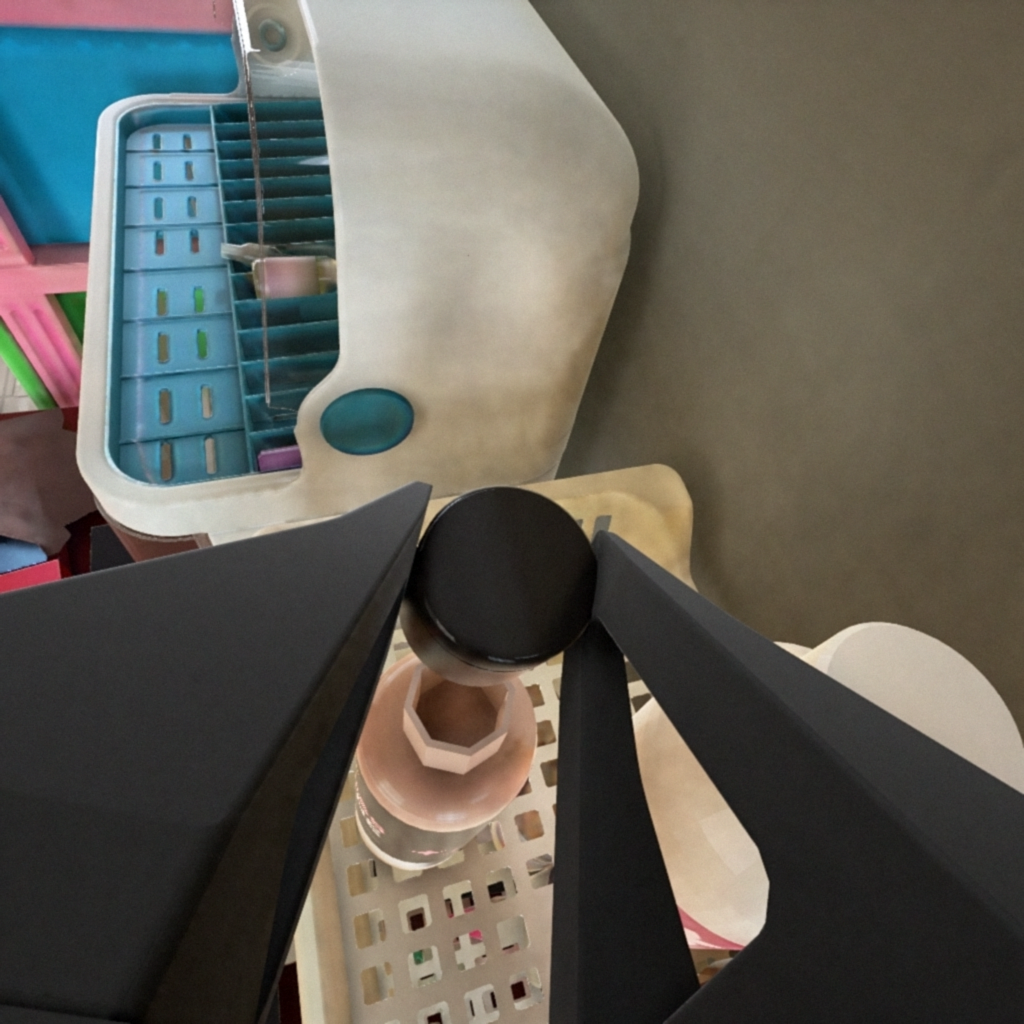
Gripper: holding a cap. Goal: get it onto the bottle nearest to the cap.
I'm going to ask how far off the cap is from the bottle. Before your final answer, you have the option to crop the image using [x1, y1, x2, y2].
[250, 460, 650, 860]
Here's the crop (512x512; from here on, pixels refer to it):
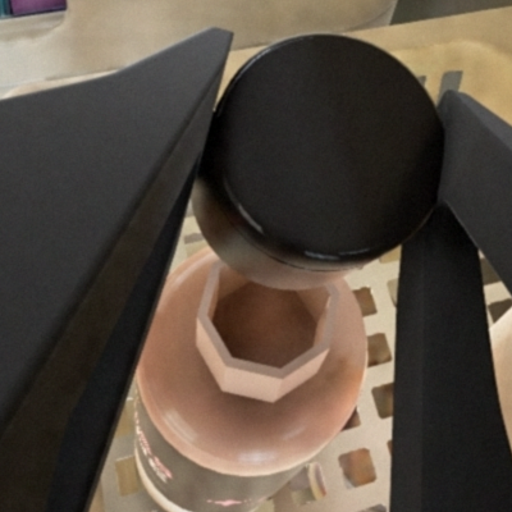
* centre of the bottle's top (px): (270, 304)
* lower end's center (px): (293, 184)
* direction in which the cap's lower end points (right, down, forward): [-0.23, 0.38, 0.90]
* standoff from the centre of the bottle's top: 26.6 mm
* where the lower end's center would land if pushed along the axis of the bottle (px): (276, 258)
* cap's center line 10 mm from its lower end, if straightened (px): (302, 148)
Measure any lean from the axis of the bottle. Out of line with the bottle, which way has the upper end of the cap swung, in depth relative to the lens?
Toward the lens
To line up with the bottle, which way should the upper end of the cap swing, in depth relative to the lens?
Away from the lens
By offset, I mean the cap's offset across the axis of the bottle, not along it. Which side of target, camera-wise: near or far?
Far.
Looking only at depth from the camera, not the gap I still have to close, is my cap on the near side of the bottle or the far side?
It's on the far side.
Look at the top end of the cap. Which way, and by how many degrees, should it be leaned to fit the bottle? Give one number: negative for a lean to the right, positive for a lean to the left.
+7°
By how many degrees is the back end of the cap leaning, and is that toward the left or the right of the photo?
7°, toward the right.
